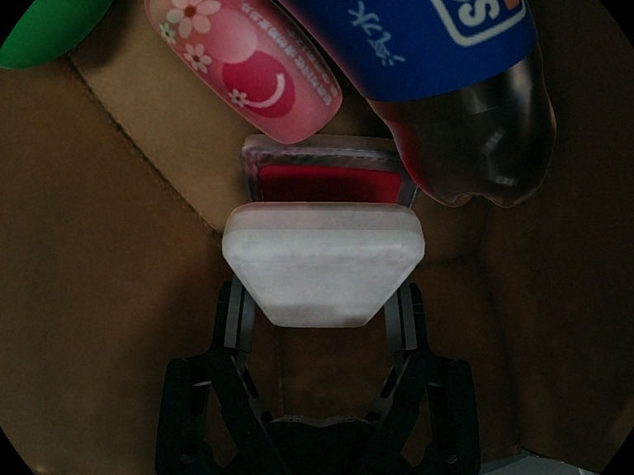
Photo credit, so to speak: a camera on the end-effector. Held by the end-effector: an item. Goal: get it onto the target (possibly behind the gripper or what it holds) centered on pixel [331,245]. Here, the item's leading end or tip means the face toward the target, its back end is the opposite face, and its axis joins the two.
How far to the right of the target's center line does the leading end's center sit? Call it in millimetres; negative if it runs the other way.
-6.3

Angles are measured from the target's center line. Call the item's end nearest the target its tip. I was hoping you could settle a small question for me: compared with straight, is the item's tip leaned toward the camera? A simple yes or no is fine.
Yes

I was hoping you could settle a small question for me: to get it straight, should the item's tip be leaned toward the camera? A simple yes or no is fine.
No

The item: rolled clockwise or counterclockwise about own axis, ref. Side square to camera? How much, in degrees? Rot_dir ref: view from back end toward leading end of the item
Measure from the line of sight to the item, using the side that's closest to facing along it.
Clockwise, 1.5°

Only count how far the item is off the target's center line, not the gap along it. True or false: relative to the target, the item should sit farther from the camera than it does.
True

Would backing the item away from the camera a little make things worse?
No
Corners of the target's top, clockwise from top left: x=236, y=151, x=437, y=158, x=379, y=292, x=273, y=291
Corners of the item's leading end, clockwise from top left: x=233, y=198, x=414, y=201, x=362, y=298, x=274, y=297
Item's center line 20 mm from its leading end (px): x=320, y=305
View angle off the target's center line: 53.9°

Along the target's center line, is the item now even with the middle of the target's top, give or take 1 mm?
No
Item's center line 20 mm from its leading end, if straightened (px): x=320, y=303
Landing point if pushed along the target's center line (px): x=320, y=232
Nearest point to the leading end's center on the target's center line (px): x=332, y=278
